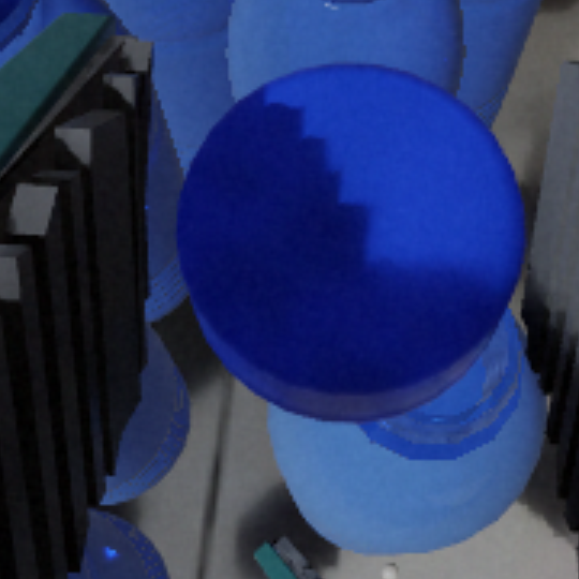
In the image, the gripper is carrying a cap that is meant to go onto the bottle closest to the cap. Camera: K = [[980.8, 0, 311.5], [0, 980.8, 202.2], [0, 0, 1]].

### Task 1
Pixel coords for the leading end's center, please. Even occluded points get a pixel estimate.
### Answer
[347, 263]

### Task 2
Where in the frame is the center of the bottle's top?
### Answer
[439, 343]

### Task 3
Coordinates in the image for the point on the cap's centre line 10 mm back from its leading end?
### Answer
[350, 227]

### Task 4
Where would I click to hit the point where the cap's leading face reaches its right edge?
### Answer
[506, 262]

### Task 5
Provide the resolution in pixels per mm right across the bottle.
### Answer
6.7

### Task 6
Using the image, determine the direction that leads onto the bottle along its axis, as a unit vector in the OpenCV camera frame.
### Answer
[0.01, 0.34, 0.94]

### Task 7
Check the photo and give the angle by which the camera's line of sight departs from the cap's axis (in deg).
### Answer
17.1

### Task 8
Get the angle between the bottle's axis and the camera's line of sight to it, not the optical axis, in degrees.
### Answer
13.6

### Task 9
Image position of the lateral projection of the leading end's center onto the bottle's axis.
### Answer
[511, 212]

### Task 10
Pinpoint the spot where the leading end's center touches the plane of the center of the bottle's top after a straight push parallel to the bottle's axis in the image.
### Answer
[337, 376]

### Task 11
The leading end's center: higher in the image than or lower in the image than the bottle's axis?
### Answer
Lower

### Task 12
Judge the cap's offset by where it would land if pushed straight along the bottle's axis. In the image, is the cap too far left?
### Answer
Yes

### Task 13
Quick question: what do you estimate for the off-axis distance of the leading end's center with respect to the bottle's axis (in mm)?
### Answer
16
